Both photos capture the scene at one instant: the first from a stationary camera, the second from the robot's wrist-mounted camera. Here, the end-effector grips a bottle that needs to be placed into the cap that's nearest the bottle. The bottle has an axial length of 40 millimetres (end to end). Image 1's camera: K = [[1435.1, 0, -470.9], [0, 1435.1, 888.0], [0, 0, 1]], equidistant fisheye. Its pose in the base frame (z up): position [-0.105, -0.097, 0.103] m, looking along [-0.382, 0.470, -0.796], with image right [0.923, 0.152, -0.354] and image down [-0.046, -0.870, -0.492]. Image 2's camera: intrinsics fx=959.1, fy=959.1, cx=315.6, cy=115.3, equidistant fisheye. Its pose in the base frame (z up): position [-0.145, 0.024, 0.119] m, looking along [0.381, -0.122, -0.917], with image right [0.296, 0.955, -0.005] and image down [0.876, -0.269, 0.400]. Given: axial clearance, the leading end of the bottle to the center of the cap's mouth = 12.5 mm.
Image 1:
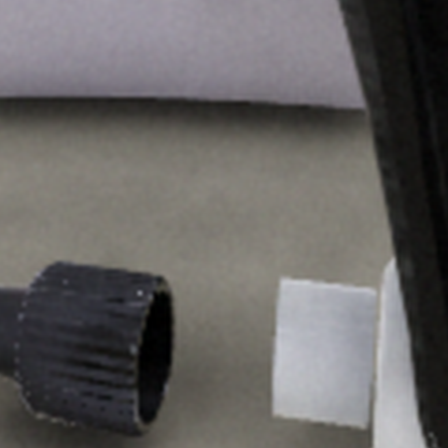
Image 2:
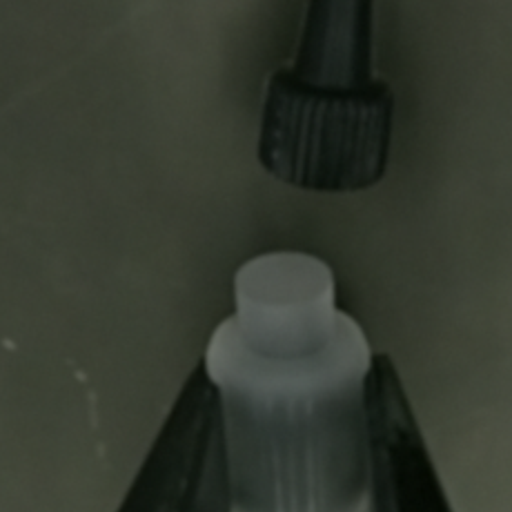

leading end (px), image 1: [278, 347]
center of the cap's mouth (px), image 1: [155, 357]
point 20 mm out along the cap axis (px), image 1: [364, 402]
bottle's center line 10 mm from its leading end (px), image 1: [392, 362]
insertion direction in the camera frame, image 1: [-0.78, -0.30, 0.54]
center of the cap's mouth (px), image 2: [321, 164]
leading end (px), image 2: [283, 278]
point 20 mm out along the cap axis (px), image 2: [304, 298]
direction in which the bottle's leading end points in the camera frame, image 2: [-0.03, -0.91, -0.40]
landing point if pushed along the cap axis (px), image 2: [293, 188]
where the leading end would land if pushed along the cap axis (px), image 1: [141, 320]
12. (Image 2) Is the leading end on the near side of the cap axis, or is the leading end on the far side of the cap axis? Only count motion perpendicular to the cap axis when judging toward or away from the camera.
near side
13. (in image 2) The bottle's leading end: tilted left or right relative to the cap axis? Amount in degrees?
8° left
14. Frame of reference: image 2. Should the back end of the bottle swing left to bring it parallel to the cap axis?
yes
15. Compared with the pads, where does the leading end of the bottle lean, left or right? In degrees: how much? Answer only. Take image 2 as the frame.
1° right
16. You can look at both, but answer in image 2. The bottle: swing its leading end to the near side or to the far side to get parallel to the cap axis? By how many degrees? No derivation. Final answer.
1° to the far side
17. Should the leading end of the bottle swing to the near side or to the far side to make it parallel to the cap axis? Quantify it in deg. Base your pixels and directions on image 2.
1° to the far side
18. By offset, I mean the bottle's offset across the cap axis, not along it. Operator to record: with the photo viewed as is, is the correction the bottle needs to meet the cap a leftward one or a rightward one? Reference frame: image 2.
Rightward
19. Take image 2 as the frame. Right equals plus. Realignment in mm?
2.9 mm
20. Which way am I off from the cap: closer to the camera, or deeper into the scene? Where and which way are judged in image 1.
Closer to the camera.
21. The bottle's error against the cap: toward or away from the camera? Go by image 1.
Toward
